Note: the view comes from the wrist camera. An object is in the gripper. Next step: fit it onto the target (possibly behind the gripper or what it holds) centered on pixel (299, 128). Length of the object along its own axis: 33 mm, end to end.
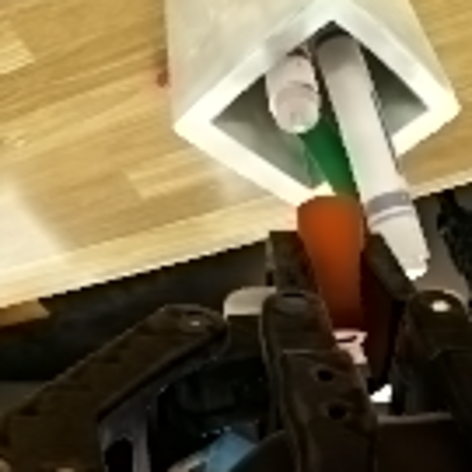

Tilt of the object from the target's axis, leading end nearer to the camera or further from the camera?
nearer
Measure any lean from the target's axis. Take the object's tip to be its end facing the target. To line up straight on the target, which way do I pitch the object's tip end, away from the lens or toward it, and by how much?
Away from the lens, 12°
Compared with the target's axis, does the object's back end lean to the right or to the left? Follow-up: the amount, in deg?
left, 7 degrees
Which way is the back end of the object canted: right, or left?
It's canted left.
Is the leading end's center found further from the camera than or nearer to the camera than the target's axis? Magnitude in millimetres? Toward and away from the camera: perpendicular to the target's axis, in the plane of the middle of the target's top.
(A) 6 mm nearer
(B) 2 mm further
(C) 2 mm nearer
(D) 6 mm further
B
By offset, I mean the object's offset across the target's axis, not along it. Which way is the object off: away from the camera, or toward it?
away
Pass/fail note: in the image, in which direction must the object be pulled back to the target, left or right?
Left
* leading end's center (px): (328,208)
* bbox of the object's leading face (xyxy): [296, 193, 360, 222]
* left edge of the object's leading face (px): (296,212)
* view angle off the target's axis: 45 degrees
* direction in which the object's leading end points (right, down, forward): [0.02, -0.89, 0.45]
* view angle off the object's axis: 64 degrees
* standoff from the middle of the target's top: 27 mm
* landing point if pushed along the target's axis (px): (310,132)
